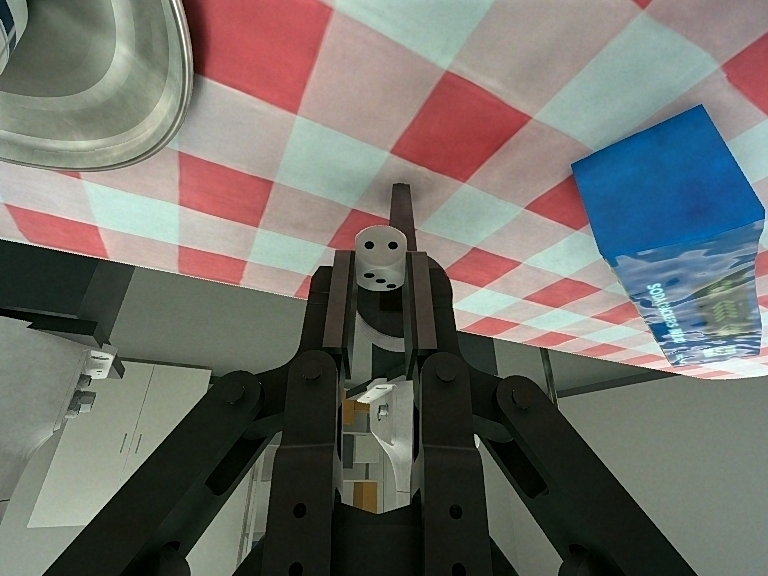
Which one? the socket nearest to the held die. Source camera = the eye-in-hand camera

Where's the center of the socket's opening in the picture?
(402, 290)

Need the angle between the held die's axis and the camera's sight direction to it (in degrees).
29°

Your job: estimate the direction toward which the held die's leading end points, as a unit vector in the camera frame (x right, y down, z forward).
[-0.03, 0.45, 0.89]

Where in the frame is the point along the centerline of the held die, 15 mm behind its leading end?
(380, 249)

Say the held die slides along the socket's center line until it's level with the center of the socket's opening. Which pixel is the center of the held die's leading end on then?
(379, 284)

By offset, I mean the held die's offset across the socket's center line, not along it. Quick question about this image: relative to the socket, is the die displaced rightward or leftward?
It's displaced leftward.

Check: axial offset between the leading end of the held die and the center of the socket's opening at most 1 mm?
No

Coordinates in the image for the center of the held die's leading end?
(380, 271)

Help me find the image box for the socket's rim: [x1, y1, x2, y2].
[379, 270, 426, 312]

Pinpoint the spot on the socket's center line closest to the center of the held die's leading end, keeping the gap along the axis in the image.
(404, 278)

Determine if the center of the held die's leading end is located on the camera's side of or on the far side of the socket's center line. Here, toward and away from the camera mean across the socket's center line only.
Far side

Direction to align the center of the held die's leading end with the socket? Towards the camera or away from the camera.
Towards
